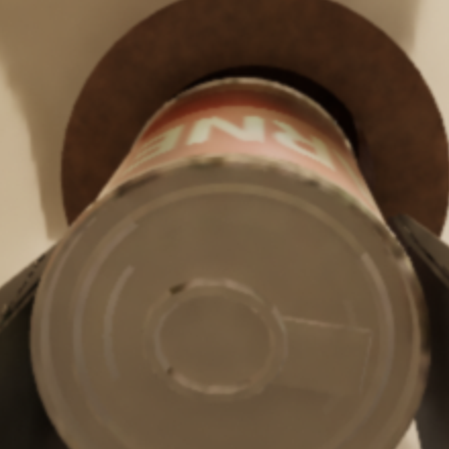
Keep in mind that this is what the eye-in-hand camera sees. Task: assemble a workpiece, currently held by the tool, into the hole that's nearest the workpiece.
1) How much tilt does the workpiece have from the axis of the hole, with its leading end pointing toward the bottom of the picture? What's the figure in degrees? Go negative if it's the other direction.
0
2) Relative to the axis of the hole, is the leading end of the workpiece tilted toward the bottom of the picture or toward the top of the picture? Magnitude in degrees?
0 degrees
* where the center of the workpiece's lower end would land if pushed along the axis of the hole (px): (242, 185)
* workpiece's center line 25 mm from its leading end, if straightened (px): (237, 228)
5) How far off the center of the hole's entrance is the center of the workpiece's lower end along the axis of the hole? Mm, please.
Hard to tell from nearly end-on: about 0 to 16 mm. A side view would settle it.
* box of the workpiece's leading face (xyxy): [124, 77, 360, 306]
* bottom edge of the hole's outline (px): (252, 299)
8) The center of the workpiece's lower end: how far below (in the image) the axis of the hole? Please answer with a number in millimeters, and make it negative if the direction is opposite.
-0.1
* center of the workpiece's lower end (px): (241, 196)
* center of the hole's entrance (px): (253, 186)
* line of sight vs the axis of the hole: 14 degrees
